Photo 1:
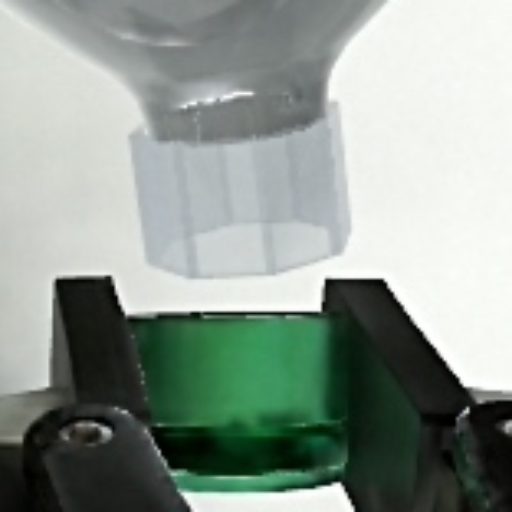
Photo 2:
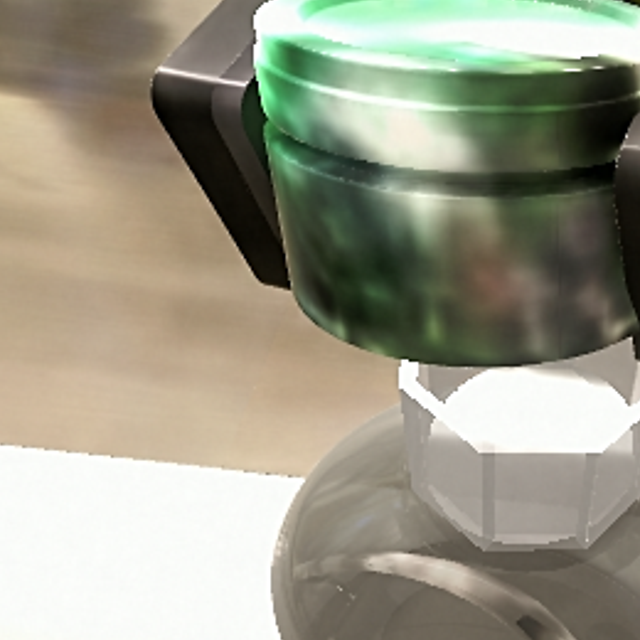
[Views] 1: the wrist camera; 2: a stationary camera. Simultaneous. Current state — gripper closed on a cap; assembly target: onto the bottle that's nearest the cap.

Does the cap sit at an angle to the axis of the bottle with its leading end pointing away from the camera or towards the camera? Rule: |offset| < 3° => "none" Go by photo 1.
Away

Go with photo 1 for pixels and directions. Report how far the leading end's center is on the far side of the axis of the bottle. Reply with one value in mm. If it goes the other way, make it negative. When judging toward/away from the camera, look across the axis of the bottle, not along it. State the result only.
0.4

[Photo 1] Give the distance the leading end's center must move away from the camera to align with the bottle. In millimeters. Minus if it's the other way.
-0.4

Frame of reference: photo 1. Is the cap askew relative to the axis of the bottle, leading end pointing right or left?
Right

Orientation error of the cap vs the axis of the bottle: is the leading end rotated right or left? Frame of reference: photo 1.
Right

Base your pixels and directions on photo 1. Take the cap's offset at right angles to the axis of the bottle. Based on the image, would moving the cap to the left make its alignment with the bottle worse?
Yes

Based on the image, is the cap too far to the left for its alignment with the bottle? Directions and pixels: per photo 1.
Yes
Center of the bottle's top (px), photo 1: (249,247)
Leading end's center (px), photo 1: (221,313)
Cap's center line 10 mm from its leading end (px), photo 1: (223,395)
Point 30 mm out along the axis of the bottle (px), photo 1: (276,474)
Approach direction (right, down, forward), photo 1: [-0.15, -0.96, -0.22]
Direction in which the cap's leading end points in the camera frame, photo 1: [-0.01, -1.00, 0.07]
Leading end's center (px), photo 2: (489,273)
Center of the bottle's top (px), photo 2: (538,345)
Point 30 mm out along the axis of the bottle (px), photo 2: (556,37)
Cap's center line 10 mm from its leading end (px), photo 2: (485,154)
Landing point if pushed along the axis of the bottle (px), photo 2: (489,339)
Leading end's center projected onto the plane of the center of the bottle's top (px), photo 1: (213,250)
